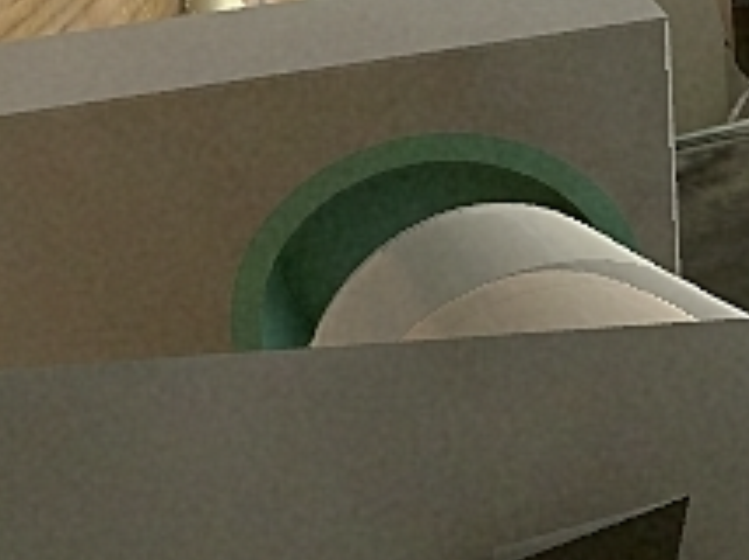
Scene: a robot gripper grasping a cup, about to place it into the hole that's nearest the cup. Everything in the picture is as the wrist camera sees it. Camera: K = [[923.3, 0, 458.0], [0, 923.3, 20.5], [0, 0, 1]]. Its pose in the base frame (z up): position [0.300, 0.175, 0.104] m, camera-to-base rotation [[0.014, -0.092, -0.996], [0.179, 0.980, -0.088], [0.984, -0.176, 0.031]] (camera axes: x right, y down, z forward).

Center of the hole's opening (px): [442, 320]
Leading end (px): [477, 364]
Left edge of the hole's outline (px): [263, 347]
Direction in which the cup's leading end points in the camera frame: [-0.30, -0.21, 0.93]
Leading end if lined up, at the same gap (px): [452, 401]
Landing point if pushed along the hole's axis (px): [464, 286]
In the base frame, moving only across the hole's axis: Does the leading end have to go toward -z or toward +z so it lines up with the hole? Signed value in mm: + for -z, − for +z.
5
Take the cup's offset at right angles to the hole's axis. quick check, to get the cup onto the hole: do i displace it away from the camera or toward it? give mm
away from the camera, 7 mm
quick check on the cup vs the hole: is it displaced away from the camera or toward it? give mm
toward the camera, 7 mm
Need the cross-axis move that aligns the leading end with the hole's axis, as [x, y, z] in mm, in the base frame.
[-2.9, 6.0, -5.4]
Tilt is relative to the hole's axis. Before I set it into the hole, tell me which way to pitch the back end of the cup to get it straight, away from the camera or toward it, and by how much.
Away from the camera by 6°
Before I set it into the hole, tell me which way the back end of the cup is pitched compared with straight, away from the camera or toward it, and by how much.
Toward the camera by 6°
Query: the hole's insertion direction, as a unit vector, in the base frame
[-0.90, -0.43, 0.00]
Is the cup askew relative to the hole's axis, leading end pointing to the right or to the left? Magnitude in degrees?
Left, 13°
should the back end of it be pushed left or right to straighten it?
left
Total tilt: 14°
